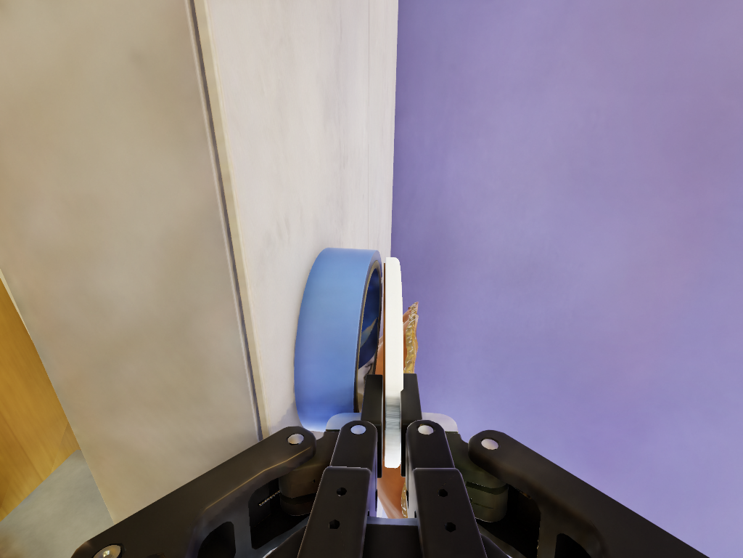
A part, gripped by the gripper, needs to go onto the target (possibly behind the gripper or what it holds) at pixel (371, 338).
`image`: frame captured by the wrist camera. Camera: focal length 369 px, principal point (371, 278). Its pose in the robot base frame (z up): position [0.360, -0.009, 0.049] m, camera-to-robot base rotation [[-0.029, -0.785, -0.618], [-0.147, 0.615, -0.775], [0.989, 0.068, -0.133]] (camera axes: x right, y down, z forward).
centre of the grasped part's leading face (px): (383, 356)
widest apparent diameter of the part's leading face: 209 px
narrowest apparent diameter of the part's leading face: 1 px
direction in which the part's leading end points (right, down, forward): [-1.00, 0.00, 0.03]
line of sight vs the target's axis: 83°
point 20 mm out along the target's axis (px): (410, 342)
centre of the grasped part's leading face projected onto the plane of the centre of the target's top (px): (370, 355)
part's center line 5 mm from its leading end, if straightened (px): (392, 357)

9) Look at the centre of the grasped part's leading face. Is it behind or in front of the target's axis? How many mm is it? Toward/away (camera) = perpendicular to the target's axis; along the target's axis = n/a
Hard to tell from this view: probably between 11 mm in front and 8 mm behind. A closer look or another angle would help.

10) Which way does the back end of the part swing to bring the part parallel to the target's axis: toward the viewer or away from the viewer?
toward

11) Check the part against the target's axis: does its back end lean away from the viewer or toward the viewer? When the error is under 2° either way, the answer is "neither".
away

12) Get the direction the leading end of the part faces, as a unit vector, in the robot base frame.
[0.01, 0.12, -0.99]

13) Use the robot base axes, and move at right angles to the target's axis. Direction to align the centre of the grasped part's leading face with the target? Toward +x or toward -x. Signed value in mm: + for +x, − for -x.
8

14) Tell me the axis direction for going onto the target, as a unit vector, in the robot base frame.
[0.00, 0.00, -1.00]

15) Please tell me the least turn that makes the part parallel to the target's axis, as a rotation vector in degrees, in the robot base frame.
[-7, 1, 0]

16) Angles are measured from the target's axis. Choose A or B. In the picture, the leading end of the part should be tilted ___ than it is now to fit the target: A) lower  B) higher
B

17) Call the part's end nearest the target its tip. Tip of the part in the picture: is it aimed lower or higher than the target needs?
lower

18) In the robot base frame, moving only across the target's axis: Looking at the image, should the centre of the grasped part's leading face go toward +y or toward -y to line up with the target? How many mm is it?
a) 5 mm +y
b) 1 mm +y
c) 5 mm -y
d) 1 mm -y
c
